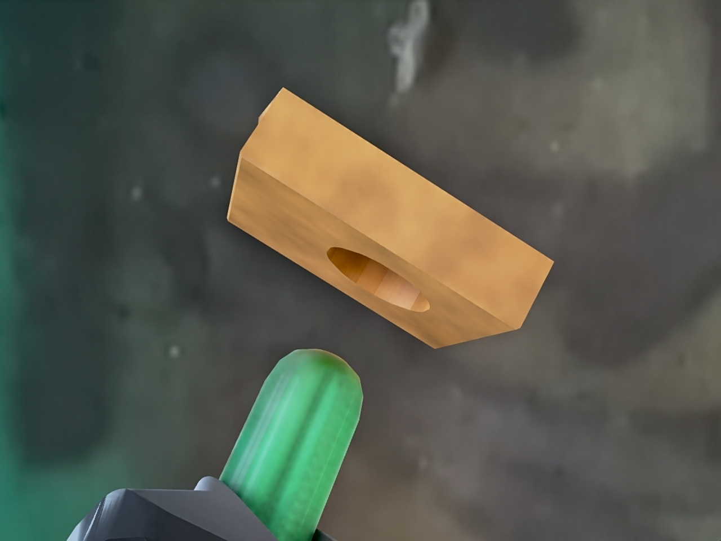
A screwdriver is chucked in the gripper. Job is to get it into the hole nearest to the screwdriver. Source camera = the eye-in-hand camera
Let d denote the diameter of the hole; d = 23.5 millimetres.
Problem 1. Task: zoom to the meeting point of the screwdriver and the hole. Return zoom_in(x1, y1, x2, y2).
zoom_in(200, 150, 550, 500)
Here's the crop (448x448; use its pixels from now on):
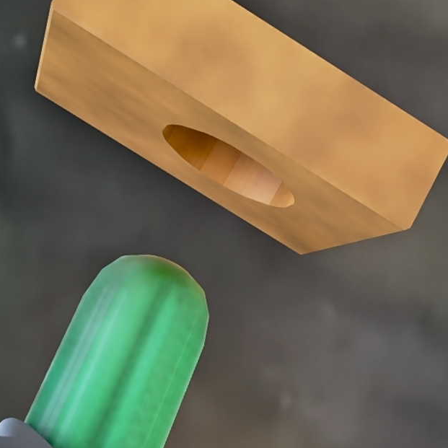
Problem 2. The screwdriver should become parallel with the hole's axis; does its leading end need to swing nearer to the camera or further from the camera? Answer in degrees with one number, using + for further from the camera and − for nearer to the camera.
-11
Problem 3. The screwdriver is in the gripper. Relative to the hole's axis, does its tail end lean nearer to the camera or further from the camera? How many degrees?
11° nearer
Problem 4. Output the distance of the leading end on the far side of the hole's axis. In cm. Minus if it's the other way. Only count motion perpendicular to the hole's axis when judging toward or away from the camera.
0.01
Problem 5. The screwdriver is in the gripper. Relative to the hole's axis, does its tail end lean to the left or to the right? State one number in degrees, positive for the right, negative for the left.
6
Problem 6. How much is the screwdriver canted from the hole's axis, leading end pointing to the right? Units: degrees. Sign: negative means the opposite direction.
-6
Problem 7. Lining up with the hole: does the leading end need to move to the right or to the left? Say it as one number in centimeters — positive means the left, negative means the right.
-0.04
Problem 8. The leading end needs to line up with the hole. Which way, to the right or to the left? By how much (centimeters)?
0.04 cm right
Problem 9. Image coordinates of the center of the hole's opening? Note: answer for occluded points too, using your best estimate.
(227, 167)
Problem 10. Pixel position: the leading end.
(166, 266)
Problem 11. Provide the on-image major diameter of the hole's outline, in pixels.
149
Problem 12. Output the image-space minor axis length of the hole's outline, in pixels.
39
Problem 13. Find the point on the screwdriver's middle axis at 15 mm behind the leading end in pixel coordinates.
(127, 355)
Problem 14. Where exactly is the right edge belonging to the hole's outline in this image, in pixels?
(292, 205)
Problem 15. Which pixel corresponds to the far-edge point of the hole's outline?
(218, 182)
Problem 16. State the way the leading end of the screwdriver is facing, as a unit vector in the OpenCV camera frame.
[0.36, -0.83, 0.43]
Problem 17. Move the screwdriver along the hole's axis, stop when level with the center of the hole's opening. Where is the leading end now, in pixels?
(224, 165)
